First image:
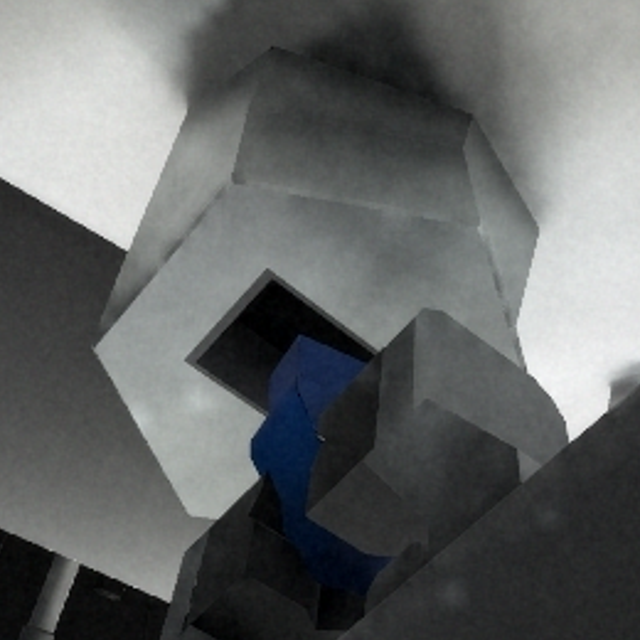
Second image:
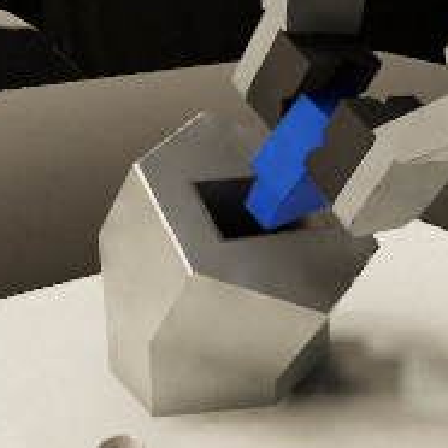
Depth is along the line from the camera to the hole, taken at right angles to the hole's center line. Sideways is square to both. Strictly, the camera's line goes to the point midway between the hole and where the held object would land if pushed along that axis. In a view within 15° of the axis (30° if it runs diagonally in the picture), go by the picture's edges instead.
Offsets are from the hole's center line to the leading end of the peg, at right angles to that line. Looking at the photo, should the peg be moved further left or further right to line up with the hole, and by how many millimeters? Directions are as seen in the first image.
Further left, 4.3 mm
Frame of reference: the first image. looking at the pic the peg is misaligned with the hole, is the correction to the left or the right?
to the left
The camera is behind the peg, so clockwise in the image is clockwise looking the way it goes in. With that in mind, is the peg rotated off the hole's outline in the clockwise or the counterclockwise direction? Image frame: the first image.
It's rotated off in the counterclockwise direction.
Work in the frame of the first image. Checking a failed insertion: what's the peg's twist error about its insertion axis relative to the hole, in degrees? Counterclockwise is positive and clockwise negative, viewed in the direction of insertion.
10°
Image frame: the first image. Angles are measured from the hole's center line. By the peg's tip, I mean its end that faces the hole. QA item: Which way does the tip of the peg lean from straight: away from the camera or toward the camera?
The tip leans 7° toward the camera.
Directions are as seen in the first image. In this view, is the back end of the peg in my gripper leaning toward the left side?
No
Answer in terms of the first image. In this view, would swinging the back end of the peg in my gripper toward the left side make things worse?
No
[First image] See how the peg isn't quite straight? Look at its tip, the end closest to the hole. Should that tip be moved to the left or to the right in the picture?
Right
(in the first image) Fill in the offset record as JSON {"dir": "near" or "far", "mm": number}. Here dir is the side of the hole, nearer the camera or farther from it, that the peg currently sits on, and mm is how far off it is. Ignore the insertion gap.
{"dir": "near", "mm": 4.5}
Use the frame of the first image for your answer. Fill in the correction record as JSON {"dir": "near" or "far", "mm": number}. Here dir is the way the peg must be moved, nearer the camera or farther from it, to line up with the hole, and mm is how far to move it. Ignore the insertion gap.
{"dir": "far", "mm": 4.5}
